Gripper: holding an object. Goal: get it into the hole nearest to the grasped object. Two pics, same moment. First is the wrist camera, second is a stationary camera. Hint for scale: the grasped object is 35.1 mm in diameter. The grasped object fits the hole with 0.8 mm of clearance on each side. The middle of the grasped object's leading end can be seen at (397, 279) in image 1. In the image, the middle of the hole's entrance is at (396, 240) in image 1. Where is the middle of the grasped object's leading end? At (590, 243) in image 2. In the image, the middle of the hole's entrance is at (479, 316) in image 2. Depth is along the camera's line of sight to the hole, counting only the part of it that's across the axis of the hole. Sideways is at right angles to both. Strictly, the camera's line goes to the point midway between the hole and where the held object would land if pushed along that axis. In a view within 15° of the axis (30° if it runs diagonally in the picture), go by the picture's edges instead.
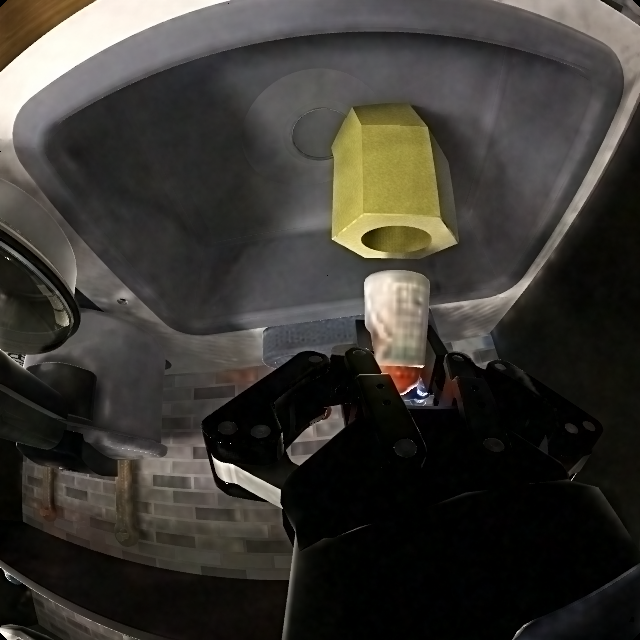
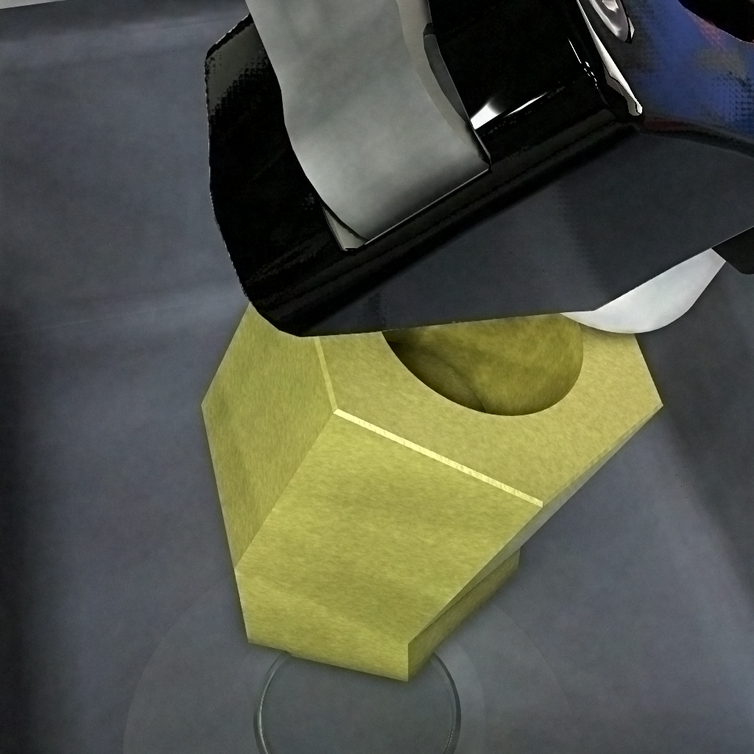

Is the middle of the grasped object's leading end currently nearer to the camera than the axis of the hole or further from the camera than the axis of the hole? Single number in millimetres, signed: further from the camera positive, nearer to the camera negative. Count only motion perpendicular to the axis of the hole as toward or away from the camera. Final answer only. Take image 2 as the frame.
8.6

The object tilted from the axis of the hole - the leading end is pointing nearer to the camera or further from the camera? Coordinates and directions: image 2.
further

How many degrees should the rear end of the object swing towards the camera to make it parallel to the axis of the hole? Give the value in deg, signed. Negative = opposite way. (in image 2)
-3

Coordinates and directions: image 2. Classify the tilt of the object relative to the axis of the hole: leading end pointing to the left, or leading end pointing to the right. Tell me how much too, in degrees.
1° right
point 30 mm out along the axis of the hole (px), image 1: (397, 297)
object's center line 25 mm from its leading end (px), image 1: (396, 325)
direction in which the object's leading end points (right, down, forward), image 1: [0.07, -0.98, 0.17]
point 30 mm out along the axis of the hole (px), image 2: (569, 193)
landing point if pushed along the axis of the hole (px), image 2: (536, 312)
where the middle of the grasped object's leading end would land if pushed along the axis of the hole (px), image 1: (396, 248)

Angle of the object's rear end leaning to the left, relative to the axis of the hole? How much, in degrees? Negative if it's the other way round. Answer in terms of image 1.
1

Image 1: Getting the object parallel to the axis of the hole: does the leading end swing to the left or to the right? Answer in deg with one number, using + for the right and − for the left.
-1
